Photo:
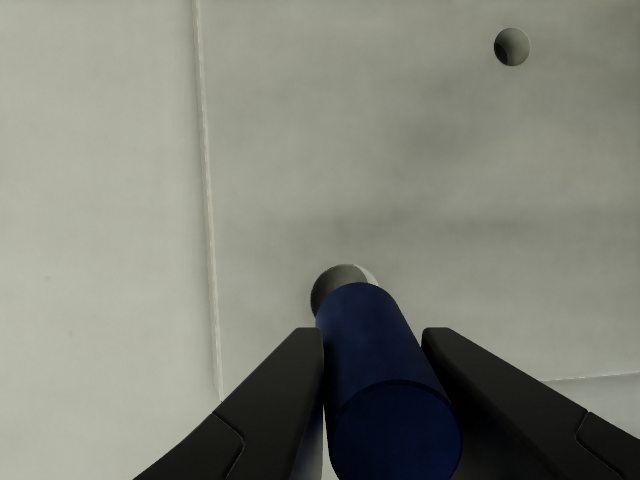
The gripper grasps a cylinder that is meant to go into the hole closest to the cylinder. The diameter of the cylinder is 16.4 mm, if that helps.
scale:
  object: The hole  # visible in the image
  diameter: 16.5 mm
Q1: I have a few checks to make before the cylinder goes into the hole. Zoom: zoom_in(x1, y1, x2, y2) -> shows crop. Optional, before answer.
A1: zoom_in(240, 200, 510, 470)
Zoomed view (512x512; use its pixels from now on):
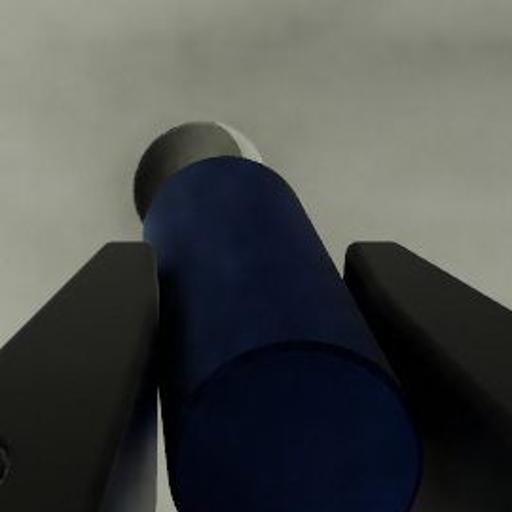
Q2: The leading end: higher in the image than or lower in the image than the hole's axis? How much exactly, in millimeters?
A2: 0.3 mm lower
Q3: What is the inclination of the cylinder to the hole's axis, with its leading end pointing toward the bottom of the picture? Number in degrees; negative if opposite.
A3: -8
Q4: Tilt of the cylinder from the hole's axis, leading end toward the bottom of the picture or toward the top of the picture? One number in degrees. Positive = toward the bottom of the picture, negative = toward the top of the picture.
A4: -8
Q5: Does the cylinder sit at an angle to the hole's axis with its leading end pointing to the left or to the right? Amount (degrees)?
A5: 5° right
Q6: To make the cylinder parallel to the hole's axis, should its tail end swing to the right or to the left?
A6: right
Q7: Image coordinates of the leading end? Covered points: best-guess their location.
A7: (224, 234)
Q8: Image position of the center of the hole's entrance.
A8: (200, 188)
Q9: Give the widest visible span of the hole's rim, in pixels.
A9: 135
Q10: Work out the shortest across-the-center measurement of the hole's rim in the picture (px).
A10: 129
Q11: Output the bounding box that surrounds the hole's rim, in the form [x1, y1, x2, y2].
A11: [134, 122, 266, 255]
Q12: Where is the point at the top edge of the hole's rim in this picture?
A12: (201, 121)
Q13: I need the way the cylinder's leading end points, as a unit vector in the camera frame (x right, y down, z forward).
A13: [-0.04, -0.18, 0.98]
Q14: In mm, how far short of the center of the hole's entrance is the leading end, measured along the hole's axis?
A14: Hard to tell when looking along the axis: probably 22 to 39 mm. A side view would settle it.
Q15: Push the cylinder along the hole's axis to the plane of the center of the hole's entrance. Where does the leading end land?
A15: (176, 191)
